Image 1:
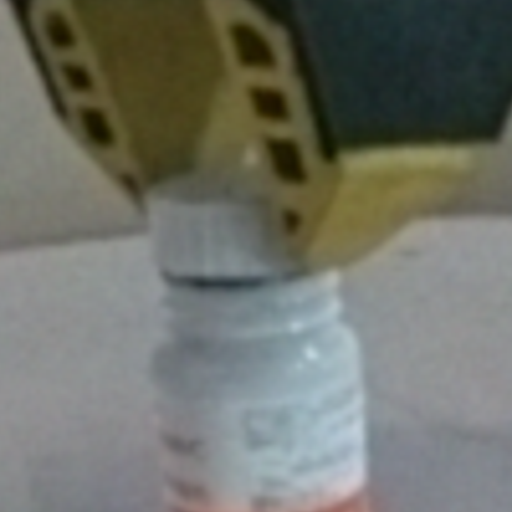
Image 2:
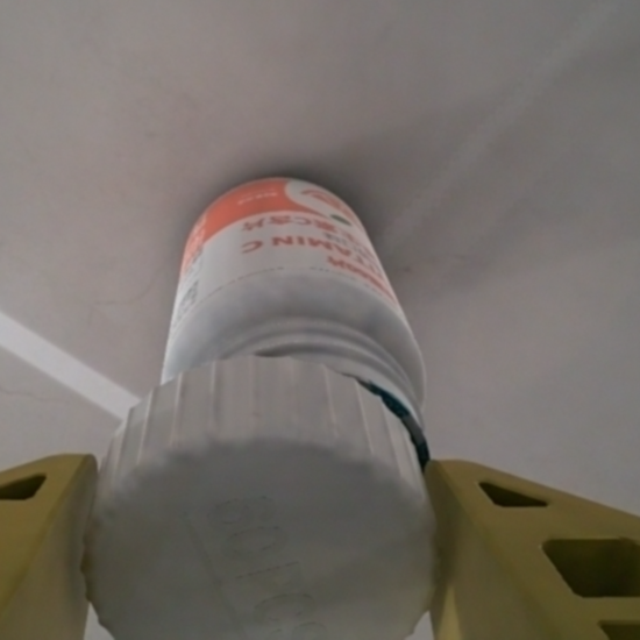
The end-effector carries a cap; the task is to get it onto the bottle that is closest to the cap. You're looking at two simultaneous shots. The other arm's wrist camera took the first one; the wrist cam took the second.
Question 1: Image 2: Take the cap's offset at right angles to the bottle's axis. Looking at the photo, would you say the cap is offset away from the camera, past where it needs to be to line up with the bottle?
No
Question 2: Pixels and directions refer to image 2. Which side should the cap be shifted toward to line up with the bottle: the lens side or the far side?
the far side
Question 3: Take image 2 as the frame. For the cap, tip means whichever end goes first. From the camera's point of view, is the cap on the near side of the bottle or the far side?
The near side.
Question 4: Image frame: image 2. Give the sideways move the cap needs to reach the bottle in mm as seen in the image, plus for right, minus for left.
+6 mm
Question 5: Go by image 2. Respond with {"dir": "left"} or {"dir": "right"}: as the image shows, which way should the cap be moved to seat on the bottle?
{"dir": "right"}
